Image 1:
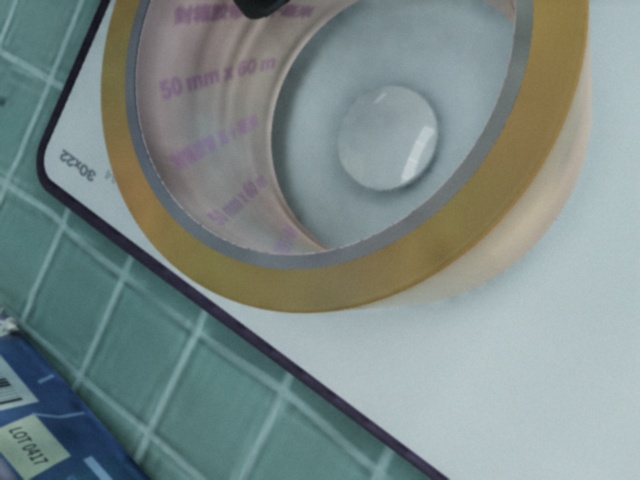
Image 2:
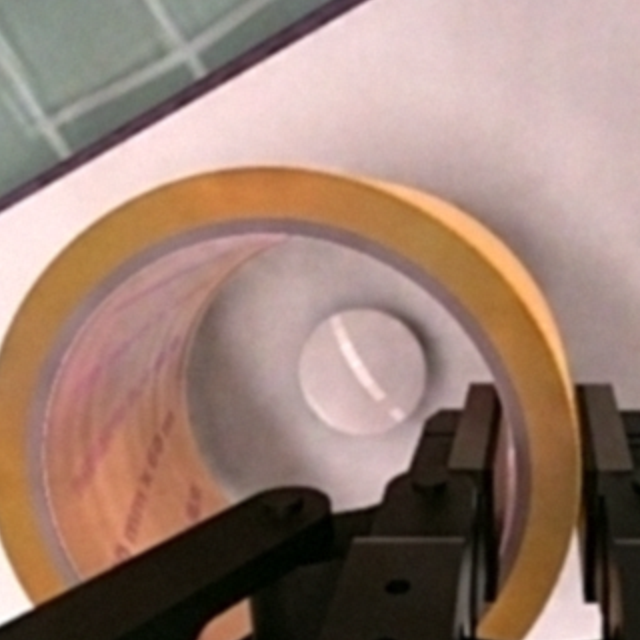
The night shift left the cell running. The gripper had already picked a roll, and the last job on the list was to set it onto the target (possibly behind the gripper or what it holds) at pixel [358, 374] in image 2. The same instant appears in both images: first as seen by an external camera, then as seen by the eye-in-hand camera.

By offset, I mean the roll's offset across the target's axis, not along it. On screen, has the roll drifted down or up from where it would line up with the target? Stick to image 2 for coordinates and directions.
Down
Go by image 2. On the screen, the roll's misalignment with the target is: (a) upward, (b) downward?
(b) downward
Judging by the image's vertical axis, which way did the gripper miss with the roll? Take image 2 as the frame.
Down
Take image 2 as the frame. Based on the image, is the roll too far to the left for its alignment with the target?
Yes
